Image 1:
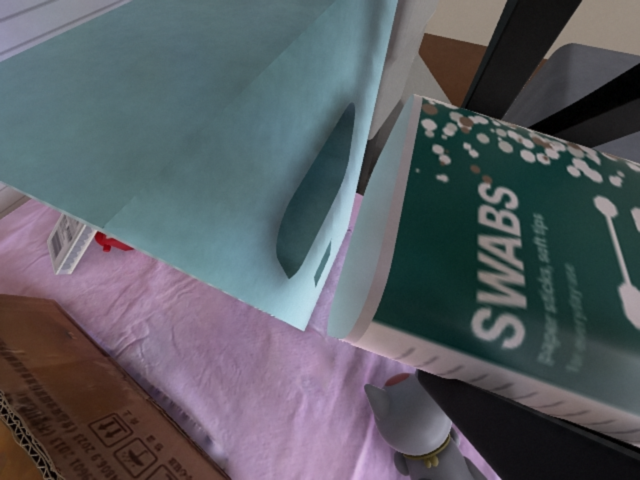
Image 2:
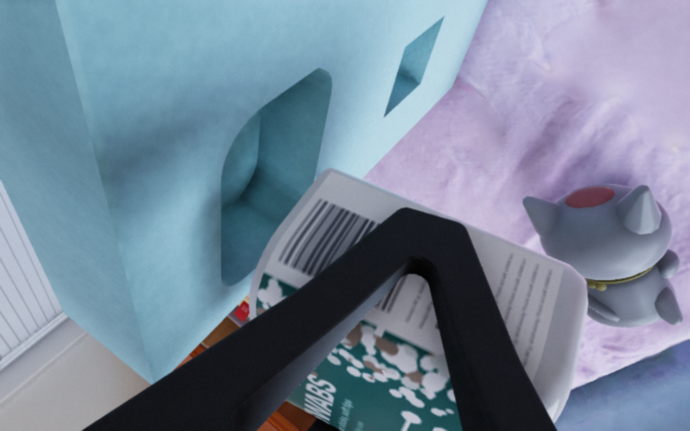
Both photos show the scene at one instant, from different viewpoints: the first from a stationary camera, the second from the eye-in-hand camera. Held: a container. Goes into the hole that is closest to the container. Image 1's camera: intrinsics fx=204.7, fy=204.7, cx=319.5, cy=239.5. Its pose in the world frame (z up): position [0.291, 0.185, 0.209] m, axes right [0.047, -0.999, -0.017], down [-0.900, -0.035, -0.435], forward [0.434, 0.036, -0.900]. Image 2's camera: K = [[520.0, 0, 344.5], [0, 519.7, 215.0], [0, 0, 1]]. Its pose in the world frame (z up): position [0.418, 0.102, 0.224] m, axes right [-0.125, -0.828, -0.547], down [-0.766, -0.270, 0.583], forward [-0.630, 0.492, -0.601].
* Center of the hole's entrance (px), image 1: [323, 193]
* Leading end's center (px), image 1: [366, 217]
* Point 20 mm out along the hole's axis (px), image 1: [375, 210]
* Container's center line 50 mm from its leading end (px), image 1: [544, 277]
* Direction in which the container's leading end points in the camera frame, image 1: [-0.94, -0.33, 0.03]
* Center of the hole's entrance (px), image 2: [275, 187]
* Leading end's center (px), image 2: [295, 283]
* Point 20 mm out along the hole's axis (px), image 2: [337, 227]
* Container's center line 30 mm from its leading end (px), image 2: [401, 333]
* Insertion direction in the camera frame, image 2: [-0.82, -0.52, 0.24]
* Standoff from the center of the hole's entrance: 18 mm
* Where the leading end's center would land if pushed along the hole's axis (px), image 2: [241, 245]
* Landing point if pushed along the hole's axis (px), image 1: [306, 196]
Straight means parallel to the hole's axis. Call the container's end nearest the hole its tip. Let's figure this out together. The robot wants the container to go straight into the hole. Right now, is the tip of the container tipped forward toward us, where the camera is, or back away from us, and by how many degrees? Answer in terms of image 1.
Forward toward us, 9 degrees.
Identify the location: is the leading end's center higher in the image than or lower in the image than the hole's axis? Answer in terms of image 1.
Lower
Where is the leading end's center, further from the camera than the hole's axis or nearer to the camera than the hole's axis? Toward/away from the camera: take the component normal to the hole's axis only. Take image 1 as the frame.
Nearer
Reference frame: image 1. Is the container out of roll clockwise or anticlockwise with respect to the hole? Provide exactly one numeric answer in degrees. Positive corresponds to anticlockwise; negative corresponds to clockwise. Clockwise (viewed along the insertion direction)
+1
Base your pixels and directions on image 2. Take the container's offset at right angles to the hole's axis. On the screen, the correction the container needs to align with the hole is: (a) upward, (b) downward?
(a) upward
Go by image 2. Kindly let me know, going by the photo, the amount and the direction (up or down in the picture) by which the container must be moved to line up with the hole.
Up, 18 mm
